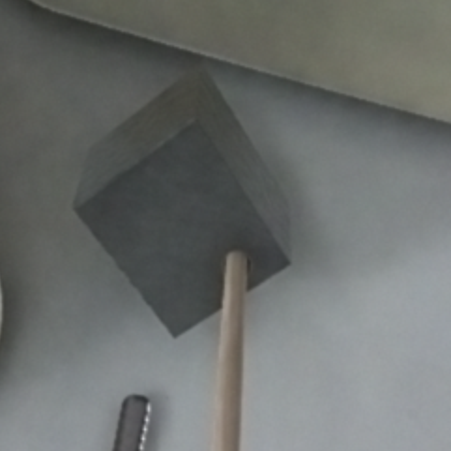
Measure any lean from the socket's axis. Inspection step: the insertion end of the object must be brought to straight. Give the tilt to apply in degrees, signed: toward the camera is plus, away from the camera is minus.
-13°
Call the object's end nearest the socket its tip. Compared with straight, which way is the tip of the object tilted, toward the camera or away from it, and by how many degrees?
Toward the camera, 13°
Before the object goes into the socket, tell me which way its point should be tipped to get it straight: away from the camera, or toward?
Away
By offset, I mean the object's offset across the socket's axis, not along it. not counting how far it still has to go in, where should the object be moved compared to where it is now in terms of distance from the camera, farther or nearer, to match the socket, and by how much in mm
farther, 4.0 mm
